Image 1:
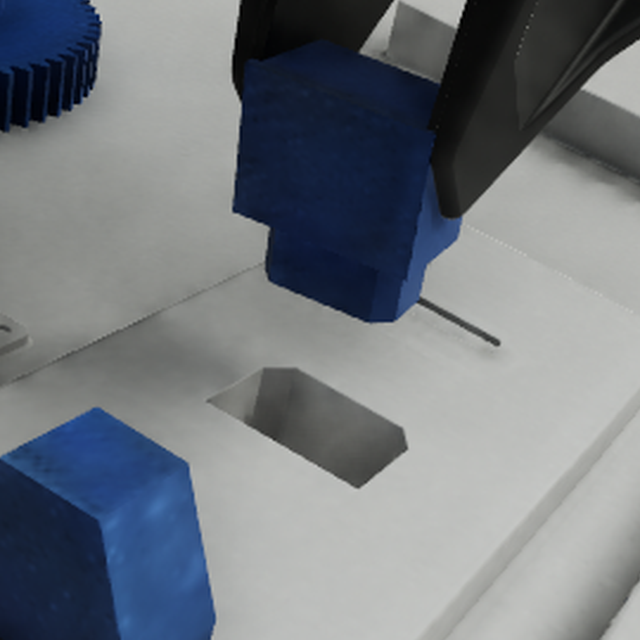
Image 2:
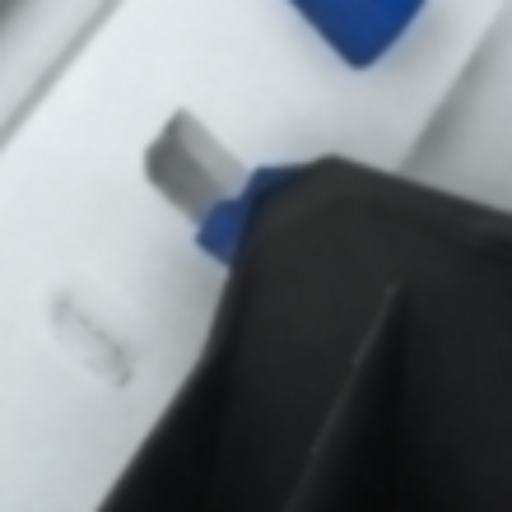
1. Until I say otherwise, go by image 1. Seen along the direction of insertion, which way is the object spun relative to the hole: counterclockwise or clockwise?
It's spun counterclockwise.
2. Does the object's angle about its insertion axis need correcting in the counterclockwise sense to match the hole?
No.
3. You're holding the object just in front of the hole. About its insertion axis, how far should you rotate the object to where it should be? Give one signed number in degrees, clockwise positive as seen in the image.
+5°
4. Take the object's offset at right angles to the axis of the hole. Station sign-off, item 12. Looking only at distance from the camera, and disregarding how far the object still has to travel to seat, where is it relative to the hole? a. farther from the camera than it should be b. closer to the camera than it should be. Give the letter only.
a
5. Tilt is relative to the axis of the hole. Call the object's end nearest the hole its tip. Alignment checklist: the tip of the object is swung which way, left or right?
right
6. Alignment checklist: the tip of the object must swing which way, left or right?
left
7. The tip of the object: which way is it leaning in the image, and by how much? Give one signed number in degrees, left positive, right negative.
-4°
